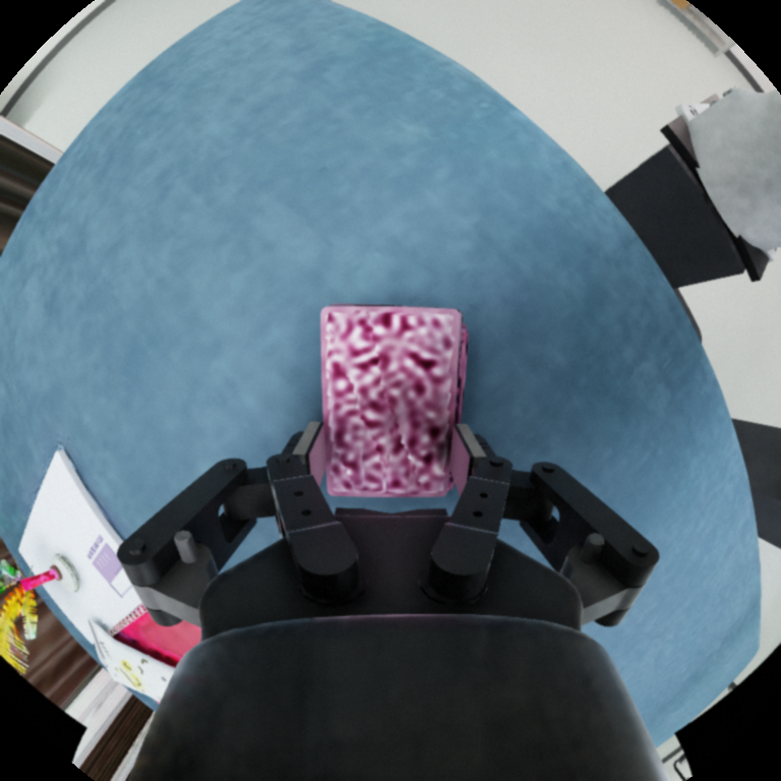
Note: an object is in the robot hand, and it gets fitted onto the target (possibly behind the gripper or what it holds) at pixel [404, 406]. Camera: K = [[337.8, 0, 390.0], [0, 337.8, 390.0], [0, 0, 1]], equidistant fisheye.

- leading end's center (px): [391, 405]
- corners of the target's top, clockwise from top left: [351, 314], [467, 322], [453, 491], [343, 485]
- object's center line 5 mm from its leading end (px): [391, 408]
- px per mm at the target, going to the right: 2.0
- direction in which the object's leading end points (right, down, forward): [-0.02, -0.24, 0.97]
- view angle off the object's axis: 17°

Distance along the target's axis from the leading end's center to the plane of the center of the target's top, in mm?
Can't tell exactly when looking along the axis: roughly 5 to 24 mm. A side view would settle it.
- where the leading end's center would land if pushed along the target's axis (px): [390, 400]

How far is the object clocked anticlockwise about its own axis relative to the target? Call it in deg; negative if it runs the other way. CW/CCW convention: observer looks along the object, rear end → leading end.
+1

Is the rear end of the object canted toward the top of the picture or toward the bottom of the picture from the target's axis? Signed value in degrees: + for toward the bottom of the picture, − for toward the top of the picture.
+9

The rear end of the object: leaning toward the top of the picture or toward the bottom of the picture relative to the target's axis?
down

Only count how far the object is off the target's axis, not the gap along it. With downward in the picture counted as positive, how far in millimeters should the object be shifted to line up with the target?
+3 mm
